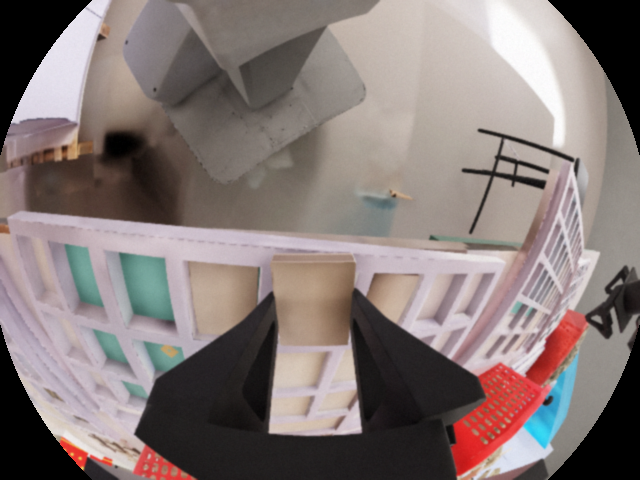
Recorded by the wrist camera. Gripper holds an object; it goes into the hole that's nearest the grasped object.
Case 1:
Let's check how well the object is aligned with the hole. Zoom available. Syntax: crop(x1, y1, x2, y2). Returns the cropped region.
crop(190, 140, 420, 370)
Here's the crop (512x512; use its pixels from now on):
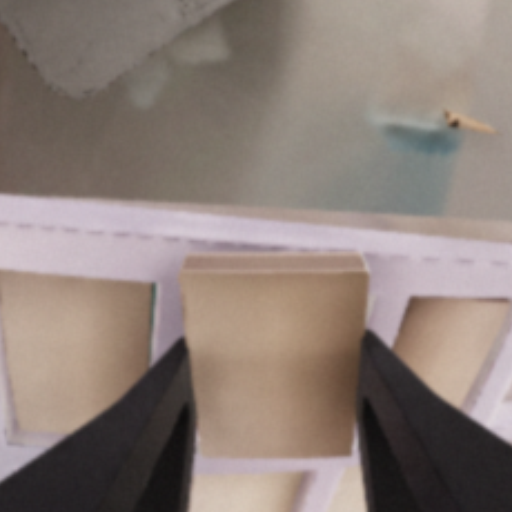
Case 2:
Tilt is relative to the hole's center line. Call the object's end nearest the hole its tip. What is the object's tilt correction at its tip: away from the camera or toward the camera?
The tip needs 5.7° toward the camera.
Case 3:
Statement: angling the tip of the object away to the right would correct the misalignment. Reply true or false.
false
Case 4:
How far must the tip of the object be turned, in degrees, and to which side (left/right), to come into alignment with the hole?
11.8 degrees, left
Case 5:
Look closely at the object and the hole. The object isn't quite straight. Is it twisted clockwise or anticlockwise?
anticlockwise
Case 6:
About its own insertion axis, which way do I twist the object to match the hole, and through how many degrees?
Clockwise, through 11.2 degrees.
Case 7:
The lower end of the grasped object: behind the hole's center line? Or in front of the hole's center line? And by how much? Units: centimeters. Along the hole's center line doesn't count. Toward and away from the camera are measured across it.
in front, 1.6 cm
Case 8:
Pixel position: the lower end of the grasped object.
(275, 353)
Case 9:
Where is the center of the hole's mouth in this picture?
(280, 382)
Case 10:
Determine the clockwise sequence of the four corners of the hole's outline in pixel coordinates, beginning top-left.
(219, 286), (378, 294), (326, 450), (194, 454)
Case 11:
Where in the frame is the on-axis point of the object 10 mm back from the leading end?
(275, 379)
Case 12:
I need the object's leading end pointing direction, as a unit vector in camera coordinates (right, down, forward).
[-0.02, -0.36, 0.93]
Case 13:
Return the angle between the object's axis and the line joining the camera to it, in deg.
35.9 degrees
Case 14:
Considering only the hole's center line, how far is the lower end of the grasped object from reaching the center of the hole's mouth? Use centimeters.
0.7 cm
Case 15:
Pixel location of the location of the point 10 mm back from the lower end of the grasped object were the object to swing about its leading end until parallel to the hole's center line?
(285, 380)
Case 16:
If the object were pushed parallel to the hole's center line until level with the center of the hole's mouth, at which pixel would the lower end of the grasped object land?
(269, 336)
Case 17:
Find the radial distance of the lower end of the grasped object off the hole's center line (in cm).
1.6 cm
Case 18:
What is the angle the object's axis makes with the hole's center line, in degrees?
13.1 degrees
